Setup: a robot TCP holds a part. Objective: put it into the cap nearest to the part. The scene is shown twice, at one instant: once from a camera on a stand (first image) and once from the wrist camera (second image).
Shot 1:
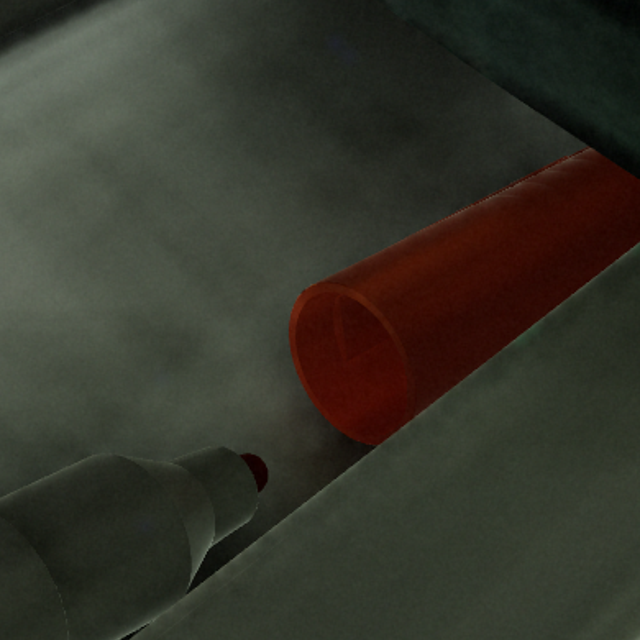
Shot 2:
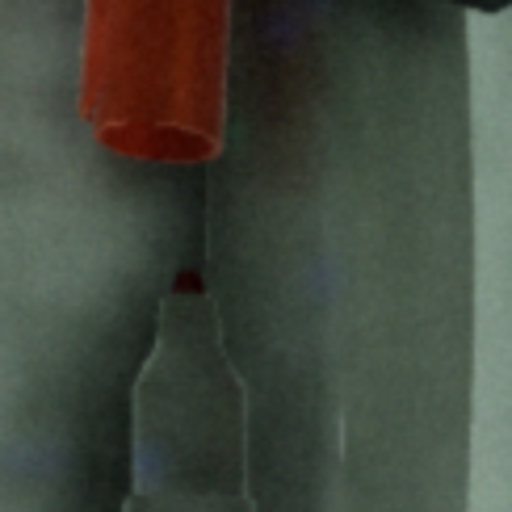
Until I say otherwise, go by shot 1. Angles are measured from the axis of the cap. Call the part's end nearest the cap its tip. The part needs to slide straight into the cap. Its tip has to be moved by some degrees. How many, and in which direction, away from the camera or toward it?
7.9 degrees, toward the camera.
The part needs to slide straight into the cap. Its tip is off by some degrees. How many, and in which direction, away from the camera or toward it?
7.9 degrees, away from the camera.
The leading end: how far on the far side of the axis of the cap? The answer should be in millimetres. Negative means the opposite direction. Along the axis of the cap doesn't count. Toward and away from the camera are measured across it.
-3.4
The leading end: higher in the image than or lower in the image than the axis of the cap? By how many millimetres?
lower, 4.0 mm
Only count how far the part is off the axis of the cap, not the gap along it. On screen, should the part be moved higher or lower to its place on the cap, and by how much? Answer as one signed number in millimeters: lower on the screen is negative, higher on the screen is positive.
+4.0 mm
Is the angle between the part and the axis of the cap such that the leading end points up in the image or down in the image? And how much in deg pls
down, 2.3°
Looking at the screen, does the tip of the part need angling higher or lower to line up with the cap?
Higher
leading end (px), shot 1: [259, 468]
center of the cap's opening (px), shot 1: [350, 364]
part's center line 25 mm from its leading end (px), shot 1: [44, 577]
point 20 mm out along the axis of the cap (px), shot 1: [187, 454]
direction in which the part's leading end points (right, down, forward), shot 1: [0.61, -0.36, 0.70]
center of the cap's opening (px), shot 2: [157, 142]
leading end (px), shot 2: [188, 271]
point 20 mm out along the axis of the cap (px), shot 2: [145, 289]
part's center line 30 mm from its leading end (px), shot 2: [189, 502]
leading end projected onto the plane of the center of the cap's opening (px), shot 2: [197, 150]
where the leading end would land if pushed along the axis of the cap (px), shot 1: [392, 392]
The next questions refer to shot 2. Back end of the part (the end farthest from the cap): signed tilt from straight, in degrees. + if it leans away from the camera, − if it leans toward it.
-6.1°
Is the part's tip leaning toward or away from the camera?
It's leaning away from the camera.
